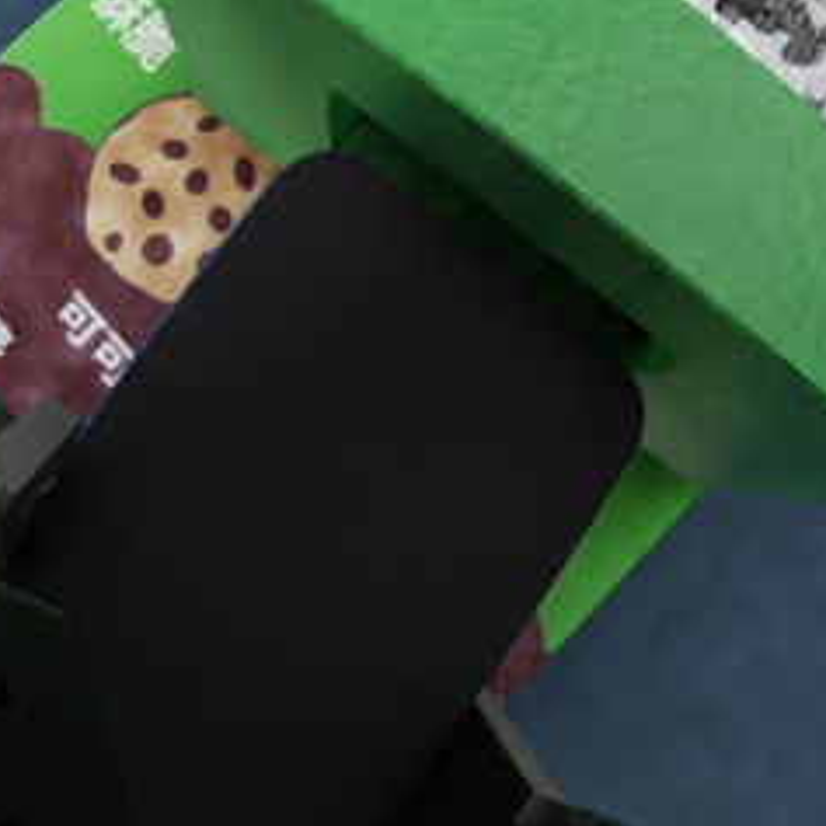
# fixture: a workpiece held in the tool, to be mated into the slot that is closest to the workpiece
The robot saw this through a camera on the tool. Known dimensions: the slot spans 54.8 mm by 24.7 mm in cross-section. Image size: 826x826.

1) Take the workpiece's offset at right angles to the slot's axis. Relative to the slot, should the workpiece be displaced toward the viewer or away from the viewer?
Away from the viewer

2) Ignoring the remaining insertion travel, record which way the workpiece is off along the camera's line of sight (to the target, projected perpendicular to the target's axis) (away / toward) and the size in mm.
Toward, 3.4 mm

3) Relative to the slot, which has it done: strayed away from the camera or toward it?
toward

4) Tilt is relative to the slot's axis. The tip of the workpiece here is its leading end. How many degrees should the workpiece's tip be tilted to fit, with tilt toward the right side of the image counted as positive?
2°
